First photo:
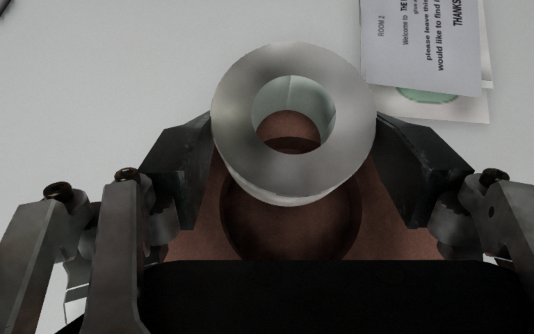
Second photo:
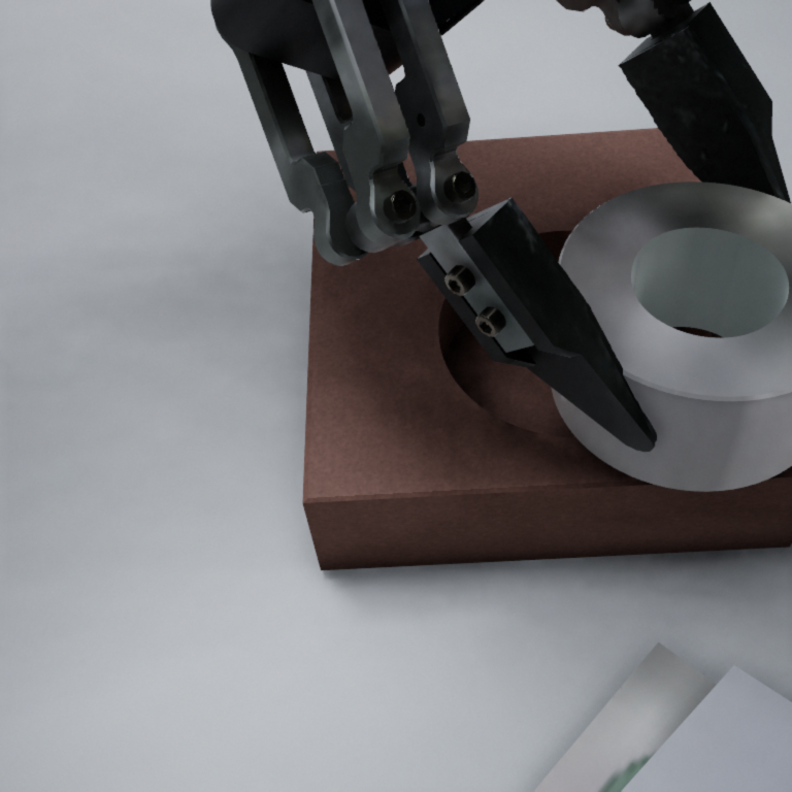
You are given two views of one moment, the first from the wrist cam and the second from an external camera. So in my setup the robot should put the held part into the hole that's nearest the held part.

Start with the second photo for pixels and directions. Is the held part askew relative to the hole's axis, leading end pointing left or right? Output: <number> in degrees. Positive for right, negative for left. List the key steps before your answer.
Leading end at (687, 378)
30 mm back along its center line: (707, 288)
If it were straight, that would be at (706, 290)
The difference has a component of 0.2 px right
At about 4.94 px/mm, that's 0.2 / 4.94 = 0.0 mm
Its rear end leans asin(0.0 / 30) = 0° that way
Final answer: 0
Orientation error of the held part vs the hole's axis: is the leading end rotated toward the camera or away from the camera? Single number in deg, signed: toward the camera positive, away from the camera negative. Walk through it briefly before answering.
Leading end at (687, 378)
30 mm back along its center line: (707, 288)
If it were straight, that would be at (706, 290)
The difference has a component of 2.4 px away from the camera
At about 3.53 px/mm, that's 2.4 / 3.53 = 0.7 mm
Its rear end leans asin(0.7 / 30) = 1° that way, so its leading end points toward the camera
Final answer: 1
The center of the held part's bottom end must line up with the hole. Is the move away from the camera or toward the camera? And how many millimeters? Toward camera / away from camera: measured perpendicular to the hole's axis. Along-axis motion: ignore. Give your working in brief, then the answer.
Leading end at (687, 378), hole at (573, 326)
Gap along the axis ≈ 0.9 mm
Pushed straight in, it lands at (686, 380)
Its miss has a component of 38.2 px toward the camera
Scale that way ≈ 3.27 px/mm
Offset = 38.2 / 3.27 = 11.7 mm
Final answer: Away, 11.7 mm
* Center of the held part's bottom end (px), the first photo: (287, 140)
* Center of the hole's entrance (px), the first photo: (291, 204)
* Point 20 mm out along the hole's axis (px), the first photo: (296, 198)
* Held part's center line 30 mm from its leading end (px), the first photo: (292, 116)
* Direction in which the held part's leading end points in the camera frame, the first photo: [0.00, 0.23, 0.97]
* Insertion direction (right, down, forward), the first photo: [-0.02, 0.24, 0.97]
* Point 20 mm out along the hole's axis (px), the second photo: (578, 269)
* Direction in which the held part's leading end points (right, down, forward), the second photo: [0.07, 0.61, 0.79]
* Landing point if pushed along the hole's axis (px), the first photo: (287, 141)
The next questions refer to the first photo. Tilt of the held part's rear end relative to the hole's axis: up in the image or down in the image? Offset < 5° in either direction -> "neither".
neither
